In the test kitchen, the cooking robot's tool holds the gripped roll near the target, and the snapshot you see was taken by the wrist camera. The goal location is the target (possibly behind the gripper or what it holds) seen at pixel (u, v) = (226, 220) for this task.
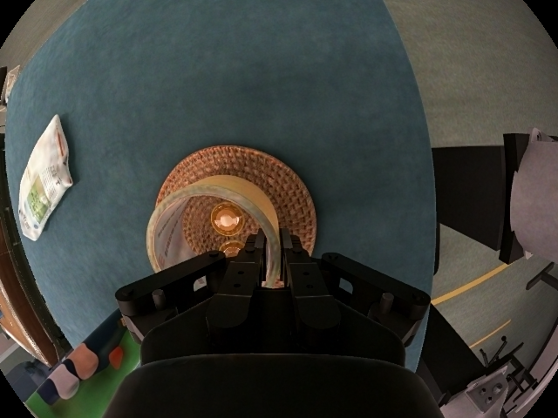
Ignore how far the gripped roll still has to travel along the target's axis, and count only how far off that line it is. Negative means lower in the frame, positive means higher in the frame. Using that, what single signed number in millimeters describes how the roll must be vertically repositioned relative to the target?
+6 mm
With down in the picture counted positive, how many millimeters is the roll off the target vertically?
6 mm
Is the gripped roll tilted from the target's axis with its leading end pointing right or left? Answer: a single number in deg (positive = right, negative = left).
-4
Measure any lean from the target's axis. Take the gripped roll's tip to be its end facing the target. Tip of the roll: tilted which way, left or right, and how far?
4° to the left
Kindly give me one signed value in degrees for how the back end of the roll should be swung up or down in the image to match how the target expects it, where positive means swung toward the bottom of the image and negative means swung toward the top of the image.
-3°
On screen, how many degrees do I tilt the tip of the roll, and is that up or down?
3°, down
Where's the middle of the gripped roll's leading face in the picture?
(225, 228)
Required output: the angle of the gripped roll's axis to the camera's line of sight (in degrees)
23
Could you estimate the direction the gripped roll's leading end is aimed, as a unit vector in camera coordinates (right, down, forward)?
[-0.03, -0.26, 0.97]
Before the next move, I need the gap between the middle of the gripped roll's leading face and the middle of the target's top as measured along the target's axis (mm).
5
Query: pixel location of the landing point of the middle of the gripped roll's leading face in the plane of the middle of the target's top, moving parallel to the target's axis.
(226, 226)
